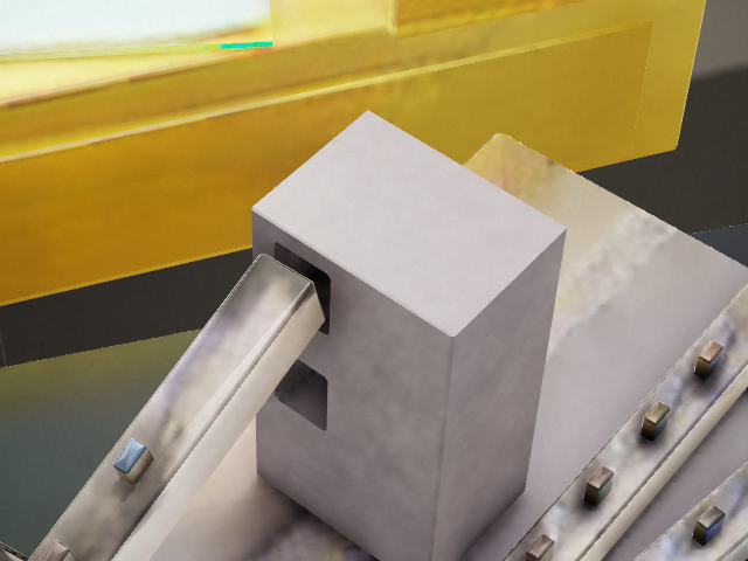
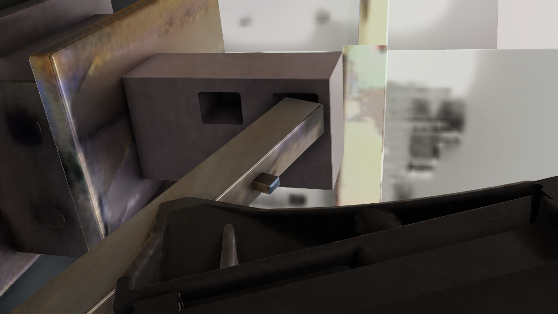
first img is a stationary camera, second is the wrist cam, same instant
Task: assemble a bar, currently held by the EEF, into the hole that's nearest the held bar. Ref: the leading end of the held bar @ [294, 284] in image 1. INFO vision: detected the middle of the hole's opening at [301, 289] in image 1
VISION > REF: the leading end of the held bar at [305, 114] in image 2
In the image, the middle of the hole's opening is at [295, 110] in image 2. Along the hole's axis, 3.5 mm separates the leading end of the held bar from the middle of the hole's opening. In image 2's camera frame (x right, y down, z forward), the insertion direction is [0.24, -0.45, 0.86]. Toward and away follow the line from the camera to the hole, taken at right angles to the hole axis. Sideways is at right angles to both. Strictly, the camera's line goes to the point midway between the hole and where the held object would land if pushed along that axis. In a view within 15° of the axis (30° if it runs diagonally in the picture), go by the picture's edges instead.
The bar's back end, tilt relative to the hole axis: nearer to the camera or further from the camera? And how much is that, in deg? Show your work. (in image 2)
Leading end at [305, 114]
50 mm back along its center line: [248, 163]
If it were straight, that would be at [281, 161]
The difference has a component of 20.3 px further from the camera
At about 2.07 px/mm, that's 20.3 / 2.07 = 9.8 mm
Its back end leans asin(9.8 / 50) = 11° that way, so its leading end points nearer to the camera
Answer: 11° further

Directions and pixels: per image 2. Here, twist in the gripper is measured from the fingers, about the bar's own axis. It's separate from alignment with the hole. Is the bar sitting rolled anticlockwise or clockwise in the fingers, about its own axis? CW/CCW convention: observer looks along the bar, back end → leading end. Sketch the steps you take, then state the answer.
Across its leading end, its midline runs from [286, 110] to [324, 118]
Square in the fingers, that would run from [286, 113] to [324, 116]
So it's rolled about 7° clockwise
Answer: Clockwise

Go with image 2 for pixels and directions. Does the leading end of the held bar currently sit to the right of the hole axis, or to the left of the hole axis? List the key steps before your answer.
Leading end at [305, 114], hole at [295, 110]
Gap along the axis ≈ 3.5 mm
Pushed straight in, it lands at [306, 111]
Its miss has a component of 10.1 px to the right
Scale that way ≈ 2.03 px/mm
Offset = 10.1 / 2.03 = 5.0 mm
Answer: Right

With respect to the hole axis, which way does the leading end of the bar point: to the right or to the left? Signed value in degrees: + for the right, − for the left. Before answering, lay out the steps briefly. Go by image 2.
Leading end at [305, 114]
50 mm back along its center line: [248, 163]
If it were straight, that would be at [281, 161]
The difference has a component of 28.2 px to the left
At about 2.44 px/mm, that's 28.2 / 2.44 = 11.6 mm
Its back end leans asin(11.6 / 50) = 13° that way, so its leading end points to the right
Answer: +13

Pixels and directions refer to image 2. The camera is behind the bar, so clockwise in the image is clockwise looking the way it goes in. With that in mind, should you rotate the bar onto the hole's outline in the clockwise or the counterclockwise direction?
Rotate it in the counterclockwise direction.
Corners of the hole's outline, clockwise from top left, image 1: [274, 239], [330, 276], [329, 337], [274, 301]
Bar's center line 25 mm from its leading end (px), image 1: [233, 366]
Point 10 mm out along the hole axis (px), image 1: [274, 313]
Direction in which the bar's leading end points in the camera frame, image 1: [0.56, -0.77, 0.30]
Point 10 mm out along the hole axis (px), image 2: [291, 117]
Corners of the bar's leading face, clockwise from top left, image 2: [285, 95], [324, 103], [324, 133], [287, 124]
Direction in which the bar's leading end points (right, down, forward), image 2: [0.51, -0.47, 0.72]
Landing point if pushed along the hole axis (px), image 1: [304, 276]

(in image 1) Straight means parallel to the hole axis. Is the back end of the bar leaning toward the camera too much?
No
